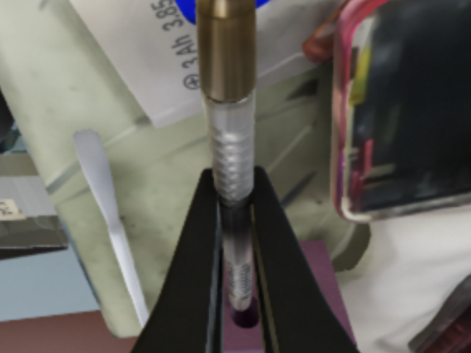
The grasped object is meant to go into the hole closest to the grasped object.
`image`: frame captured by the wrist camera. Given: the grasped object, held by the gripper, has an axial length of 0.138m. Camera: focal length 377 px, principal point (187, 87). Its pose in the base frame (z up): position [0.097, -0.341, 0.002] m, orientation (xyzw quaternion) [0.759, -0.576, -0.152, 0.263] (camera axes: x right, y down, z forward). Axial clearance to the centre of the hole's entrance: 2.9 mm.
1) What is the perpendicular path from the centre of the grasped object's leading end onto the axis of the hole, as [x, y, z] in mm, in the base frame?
[0.6, -1.3, 2.0]
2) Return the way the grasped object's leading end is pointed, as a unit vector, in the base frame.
[-0.89, -0.41, -0.20]
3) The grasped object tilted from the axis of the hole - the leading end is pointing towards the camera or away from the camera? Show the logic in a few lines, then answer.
If it were straight, the grasped object would be seen about 24° from end-on
It's seen about 13° from end-on
Its rear end leans 24 - 13 = 11° towards the camera, so its leading end points away from the camera
Final answer: away
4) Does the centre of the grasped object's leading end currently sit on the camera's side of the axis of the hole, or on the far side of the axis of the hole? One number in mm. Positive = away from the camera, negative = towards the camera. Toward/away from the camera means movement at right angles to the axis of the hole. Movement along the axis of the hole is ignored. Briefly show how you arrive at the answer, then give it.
Leading end at (240, 302), hole at (245, 311)
Gap along the axis ≈ 2.9 mm
Pushed straight in, it lands at (240, 305)
Its miss has a component of 5.2 px away from the camera
Scale that way ≈ 2.83 px/mm
Offset = 5.2 / 2.83 = 1.8 mm
Final answer: 1.8
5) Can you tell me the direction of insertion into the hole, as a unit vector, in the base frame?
[-0.91, -0.41, 0.00]
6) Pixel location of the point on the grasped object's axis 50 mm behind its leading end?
(238, 255)
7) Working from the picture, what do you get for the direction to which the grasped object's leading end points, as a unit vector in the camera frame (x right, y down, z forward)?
[0.12, 0.67, 0.73]
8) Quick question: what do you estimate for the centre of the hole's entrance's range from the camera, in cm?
16.5 cm
